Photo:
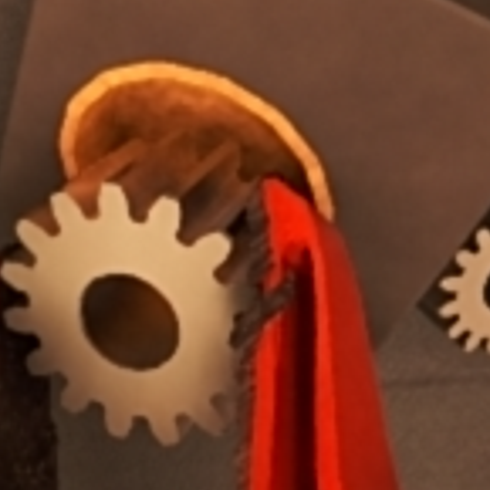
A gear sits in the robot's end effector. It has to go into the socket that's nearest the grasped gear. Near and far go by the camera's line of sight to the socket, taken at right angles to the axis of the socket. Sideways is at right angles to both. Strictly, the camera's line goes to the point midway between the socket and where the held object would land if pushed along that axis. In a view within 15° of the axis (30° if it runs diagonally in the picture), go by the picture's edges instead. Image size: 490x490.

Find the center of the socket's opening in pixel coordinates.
(189, 189)
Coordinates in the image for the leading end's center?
(193, 253)
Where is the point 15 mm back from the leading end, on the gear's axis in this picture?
(157, 291)
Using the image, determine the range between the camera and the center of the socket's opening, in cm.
15.1 cm
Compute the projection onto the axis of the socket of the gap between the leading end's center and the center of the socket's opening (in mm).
8.3
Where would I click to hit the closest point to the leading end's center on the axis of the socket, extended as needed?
(169, 220)
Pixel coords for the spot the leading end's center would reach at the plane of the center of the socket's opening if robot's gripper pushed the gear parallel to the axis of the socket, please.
(212, 221)
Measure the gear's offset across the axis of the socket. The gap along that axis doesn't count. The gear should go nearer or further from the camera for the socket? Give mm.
Nearer, 3.8 mm.
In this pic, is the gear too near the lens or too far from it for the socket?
Too far
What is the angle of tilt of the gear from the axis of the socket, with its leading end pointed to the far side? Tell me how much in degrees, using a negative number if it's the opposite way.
18
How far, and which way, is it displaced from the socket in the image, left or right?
6.1 mm right
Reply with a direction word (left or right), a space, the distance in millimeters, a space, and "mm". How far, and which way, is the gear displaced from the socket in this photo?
right 6.1 mm
